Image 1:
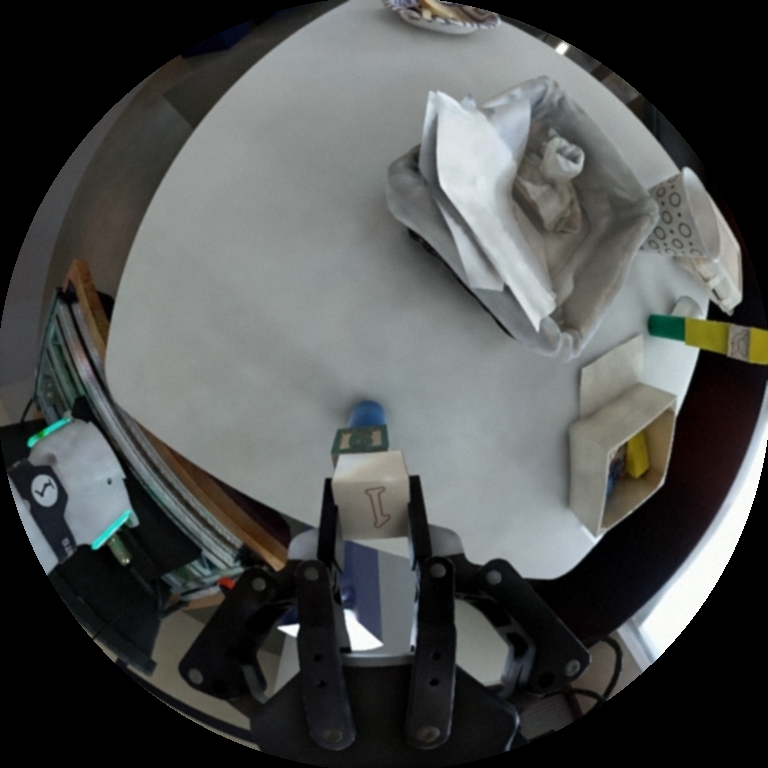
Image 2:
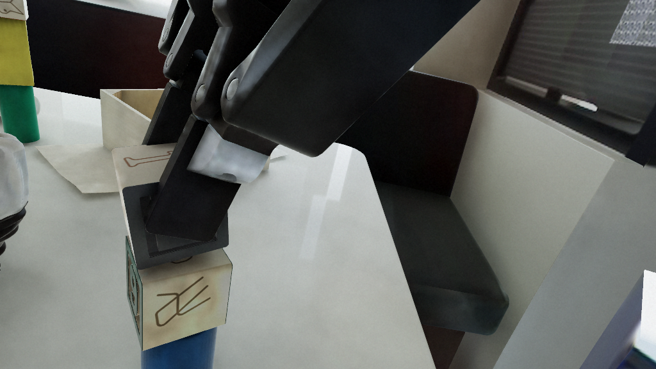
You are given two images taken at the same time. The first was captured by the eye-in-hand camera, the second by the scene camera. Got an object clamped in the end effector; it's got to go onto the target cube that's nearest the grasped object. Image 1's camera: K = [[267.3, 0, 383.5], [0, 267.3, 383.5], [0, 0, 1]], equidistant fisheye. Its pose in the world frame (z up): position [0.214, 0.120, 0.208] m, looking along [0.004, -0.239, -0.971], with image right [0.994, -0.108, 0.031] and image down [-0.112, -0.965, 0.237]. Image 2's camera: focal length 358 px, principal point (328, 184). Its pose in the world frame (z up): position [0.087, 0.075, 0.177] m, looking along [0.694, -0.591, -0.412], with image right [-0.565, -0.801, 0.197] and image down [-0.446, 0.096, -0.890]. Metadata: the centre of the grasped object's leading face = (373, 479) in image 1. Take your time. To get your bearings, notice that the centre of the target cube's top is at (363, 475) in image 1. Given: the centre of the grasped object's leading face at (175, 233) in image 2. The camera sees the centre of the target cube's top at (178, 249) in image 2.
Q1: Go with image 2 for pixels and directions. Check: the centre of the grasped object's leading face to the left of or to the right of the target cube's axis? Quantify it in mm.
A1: left, 1 mm

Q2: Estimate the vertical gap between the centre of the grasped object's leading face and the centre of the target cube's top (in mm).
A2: 4 mm

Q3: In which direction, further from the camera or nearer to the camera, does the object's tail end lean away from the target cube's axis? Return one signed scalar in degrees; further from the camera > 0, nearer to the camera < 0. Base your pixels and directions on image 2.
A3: -1

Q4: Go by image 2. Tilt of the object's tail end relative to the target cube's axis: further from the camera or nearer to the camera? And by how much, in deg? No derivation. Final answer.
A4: nearer, 1 degree

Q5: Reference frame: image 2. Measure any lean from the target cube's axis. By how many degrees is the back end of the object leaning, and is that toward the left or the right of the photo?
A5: 6°, toward the left.

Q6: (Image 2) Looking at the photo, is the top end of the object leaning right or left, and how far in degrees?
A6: Left, 6°

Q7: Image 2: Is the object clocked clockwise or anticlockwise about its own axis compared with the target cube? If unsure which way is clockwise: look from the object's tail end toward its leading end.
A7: clockwise

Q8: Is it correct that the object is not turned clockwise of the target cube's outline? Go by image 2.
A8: No

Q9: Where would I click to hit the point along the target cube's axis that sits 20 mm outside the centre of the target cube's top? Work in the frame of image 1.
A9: (362, 499)

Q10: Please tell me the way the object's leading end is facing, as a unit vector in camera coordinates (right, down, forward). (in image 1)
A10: [-0.02, -0.13, 0.99]

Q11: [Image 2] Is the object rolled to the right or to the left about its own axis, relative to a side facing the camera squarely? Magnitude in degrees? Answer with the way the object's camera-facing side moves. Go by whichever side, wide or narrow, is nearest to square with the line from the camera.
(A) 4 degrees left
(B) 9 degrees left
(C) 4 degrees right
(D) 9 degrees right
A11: D

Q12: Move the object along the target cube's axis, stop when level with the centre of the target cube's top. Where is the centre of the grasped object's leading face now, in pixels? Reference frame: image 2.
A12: (175, 241)

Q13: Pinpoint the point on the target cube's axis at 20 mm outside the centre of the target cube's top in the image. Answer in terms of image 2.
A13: (180, 201)

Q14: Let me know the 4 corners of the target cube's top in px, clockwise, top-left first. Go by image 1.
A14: (329, 453), (389, 447), (395, 495), (340, 500)

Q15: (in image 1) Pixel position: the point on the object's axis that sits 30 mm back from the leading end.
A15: (371, 513)

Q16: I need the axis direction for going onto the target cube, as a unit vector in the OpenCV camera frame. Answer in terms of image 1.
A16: [-0.03, -0.24, 0.97]

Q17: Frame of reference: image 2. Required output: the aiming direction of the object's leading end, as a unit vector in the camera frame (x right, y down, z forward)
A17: [-0.11, 0.88, 0.47]

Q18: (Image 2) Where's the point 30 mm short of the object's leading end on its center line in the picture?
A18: (167, 160)

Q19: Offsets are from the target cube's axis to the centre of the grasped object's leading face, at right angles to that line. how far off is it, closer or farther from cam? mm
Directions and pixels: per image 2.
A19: farther, 5 mm

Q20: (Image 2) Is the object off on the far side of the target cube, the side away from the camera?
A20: Yes

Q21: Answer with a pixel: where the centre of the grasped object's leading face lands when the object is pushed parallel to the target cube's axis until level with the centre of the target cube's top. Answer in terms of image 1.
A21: (373, 475)

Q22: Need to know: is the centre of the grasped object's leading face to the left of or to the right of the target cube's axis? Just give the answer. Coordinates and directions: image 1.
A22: right
